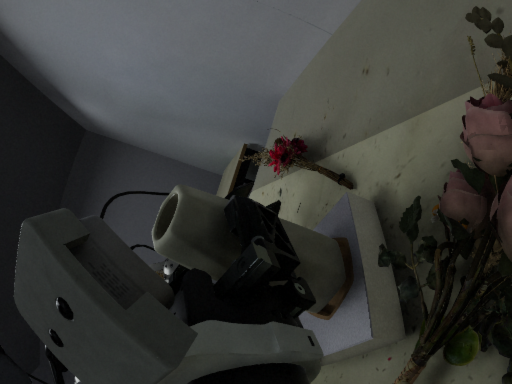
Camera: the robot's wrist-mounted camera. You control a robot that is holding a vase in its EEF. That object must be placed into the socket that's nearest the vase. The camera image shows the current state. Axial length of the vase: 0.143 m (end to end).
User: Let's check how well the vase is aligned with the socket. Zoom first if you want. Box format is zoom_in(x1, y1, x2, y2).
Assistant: zoom_in(40, 84, 340, 384)
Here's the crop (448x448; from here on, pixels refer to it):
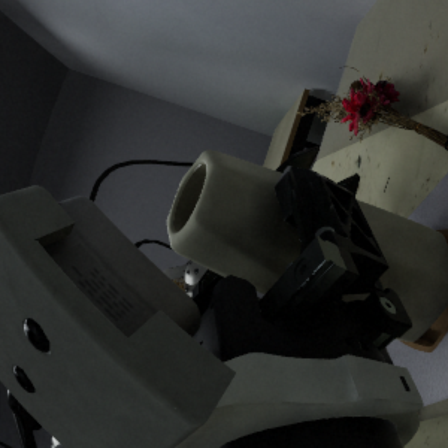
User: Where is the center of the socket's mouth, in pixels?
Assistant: (427, 288)
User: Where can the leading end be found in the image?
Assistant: (406, 283)
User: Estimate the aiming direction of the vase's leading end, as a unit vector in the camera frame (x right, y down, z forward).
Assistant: [0.74, 0.42, 0.52]
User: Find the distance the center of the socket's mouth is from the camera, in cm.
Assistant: 24.8 cm
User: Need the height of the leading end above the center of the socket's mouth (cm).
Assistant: 1.49 cm
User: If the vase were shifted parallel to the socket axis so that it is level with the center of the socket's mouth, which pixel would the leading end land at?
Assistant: (426, 288)
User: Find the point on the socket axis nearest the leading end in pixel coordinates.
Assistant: (407, 284)
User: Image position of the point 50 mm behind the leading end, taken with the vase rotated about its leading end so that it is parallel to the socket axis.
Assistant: (331, 265)
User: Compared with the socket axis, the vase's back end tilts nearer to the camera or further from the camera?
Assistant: nearer
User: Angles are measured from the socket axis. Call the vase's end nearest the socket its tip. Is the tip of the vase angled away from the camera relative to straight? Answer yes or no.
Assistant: yes
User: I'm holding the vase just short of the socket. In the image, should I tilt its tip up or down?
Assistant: Up
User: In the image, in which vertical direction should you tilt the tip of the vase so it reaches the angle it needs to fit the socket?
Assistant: Up
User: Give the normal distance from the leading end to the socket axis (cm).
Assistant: 0.08 cm
